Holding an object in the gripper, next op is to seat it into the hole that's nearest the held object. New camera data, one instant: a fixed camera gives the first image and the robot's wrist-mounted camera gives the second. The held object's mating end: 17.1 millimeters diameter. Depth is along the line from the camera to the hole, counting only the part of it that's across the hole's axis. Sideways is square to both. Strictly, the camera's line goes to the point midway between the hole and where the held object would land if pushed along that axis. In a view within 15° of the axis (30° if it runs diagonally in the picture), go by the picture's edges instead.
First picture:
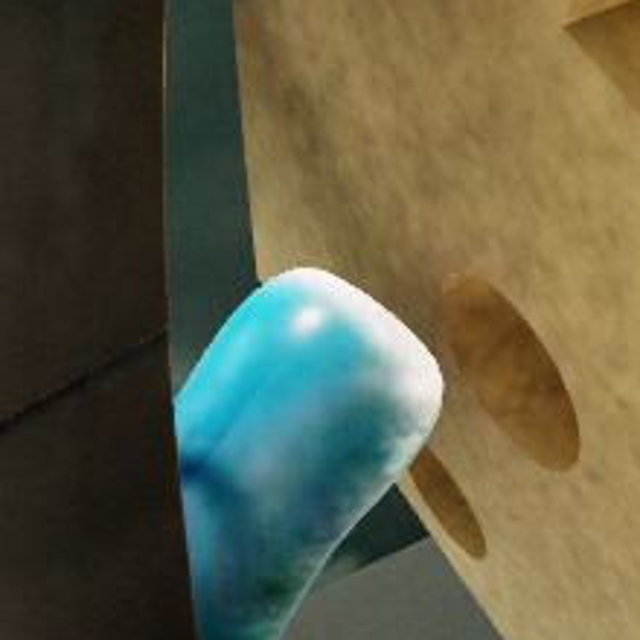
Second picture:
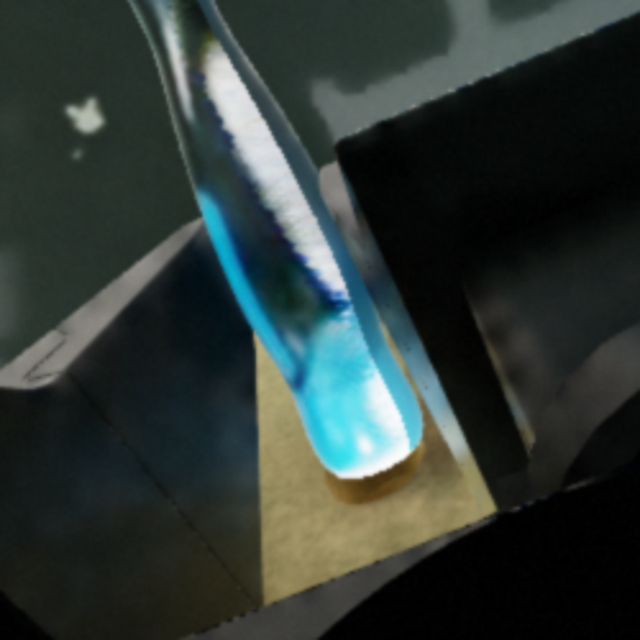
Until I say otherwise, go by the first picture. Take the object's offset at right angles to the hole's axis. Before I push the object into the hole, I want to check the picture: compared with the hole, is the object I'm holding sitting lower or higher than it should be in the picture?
higher

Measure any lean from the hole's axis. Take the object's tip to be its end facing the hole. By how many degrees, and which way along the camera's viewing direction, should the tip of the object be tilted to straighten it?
8° away from the camera

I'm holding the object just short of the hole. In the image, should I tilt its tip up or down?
Down

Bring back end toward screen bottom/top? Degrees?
Toward screen top, 21°
